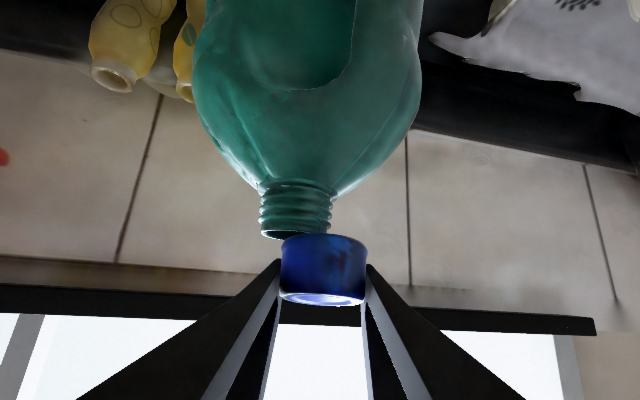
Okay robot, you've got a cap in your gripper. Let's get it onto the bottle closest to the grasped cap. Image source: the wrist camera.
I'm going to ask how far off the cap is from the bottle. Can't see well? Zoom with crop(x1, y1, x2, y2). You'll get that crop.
crop(210, 180, 430, 400)
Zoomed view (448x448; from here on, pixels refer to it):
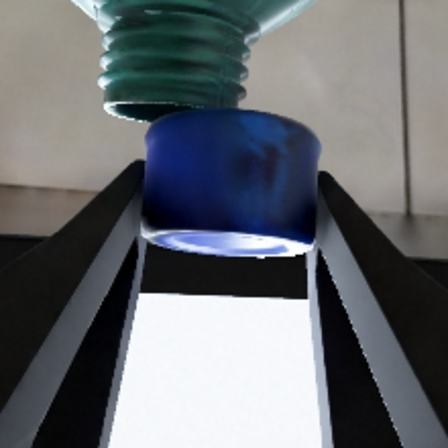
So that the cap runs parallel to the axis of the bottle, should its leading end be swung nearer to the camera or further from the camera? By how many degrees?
10 degrees nearer
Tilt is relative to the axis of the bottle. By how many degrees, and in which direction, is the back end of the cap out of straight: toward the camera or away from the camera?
10°, toward the camera
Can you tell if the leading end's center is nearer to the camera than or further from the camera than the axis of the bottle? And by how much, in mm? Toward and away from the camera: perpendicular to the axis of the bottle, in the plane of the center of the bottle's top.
Unclear from this view: probably between 6.0 mm nearer and 5.0 mm further. I'd look again from closer, or from another side.
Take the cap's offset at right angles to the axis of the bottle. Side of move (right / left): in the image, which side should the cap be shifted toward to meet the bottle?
Left
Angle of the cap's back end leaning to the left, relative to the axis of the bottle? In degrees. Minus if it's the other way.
0
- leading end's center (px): [233, 138]
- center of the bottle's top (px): [170, 115]
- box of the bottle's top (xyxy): [102, 101, 236, 126]
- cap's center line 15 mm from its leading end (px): [228, 215]
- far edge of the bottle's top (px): [172, 125]
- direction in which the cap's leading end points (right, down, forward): [0.06, -0.88, 0.46]
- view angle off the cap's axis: 72 degrees
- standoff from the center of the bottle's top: 3.9 mm
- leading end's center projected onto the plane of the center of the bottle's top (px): [234, 119]
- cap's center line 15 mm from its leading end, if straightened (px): [228, 217]
